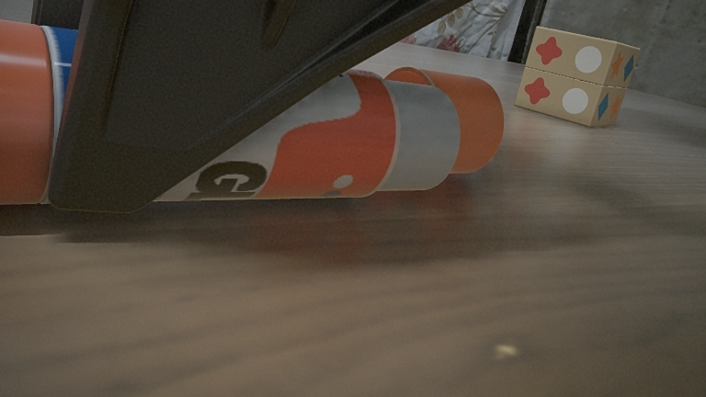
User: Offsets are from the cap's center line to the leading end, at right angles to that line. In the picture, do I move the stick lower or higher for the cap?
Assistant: Move it higher in the picture.

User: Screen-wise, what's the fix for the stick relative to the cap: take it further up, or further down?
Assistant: Take it further up on the screen.

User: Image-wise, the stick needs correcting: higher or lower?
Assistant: Higher

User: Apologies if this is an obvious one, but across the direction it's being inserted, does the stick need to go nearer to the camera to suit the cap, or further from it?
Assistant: further
